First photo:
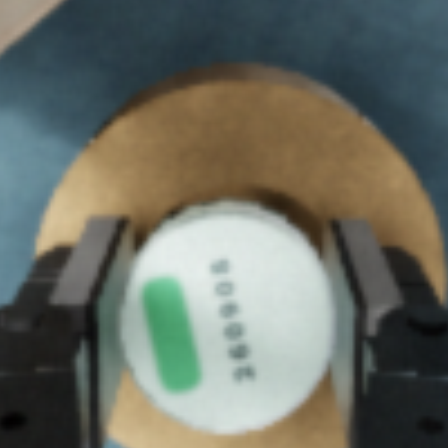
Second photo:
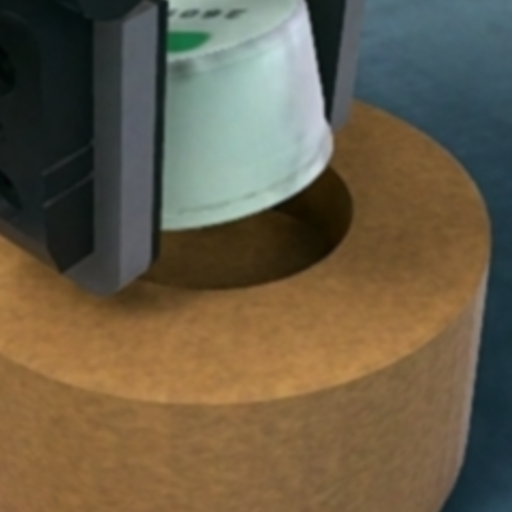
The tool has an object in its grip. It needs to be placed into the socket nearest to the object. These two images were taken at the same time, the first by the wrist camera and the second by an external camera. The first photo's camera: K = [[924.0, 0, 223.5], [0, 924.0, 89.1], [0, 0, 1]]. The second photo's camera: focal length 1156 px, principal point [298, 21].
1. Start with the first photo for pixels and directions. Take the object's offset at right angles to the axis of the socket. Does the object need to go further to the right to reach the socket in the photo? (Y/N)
Y
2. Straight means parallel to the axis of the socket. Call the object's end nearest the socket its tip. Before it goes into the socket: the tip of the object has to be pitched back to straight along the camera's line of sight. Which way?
Toward the lens
